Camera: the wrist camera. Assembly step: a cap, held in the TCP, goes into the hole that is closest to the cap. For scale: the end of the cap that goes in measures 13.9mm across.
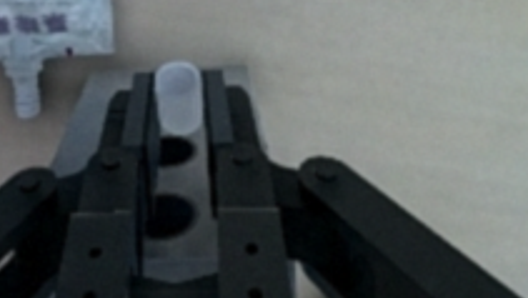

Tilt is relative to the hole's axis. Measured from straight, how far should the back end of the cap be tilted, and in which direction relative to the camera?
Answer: 24°, away from the camera
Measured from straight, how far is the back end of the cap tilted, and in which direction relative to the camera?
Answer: 24°, toward the camera
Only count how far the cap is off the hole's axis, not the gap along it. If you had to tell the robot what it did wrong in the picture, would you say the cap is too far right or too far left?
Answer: I'd say it's too far right.
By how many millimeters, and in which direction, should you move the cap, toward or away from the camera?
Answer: 6.4 mm away from the camera
